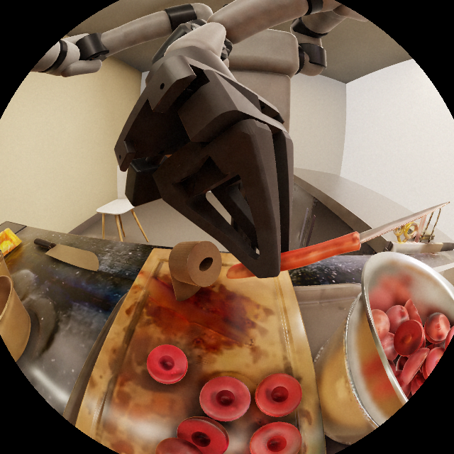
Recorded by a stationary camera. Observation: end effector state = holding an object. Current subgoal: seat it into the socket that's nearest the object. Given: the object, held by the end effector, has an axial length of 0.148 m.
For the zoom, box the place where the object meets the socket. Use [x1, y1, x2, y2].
[180, 200, 330, 350]
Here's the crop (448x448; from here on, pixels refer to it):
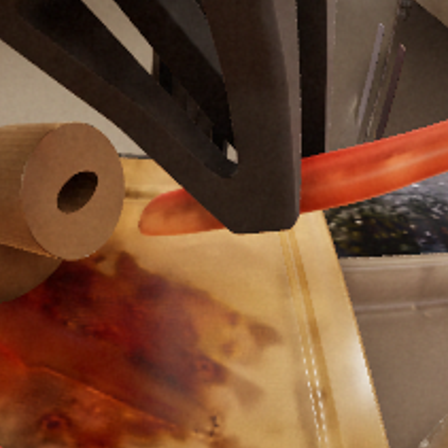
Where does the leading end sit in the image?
x=153, y=215
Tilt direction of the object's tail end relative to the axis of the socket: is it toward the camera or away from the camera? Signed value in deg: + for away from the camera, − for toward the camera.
-7
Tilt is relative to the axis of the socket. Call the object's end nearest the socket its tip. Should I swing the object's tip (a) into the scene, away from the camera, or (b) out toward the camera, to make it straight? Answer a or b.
b
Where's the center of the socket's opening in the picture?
x=78, y=191
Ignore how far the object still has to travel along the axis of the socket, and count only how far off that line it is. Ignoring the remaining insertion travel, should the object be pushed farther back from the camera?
No.
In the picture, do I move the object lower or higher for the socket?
Move it higher in the picture.
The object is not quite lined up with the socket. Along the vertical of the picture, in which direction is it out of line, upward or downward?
Downward
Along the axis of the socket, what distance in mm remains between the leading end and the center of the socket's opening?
25.9 mm
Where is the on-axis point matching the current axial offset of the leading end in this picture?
x=148, y=197
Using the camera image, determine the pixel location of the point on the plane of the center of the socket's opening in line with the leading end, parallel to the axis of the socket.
x=83, y=207
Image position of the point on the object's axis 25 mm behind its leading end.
x=232, y=200
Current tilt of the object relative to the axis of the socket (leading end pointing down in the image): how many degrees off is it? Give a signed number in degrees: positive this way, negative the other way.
+12
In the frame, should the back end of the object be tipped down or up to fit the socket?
down
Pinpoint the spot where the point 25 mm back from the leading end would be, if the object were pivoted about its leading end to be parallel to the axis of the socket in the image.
x=239, y=223
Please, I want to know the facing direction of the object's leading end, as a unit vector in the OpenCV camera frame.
[-0.68, 0.30, 0.67]
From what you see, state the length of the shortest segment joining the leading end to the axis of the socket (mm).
5.1 mm
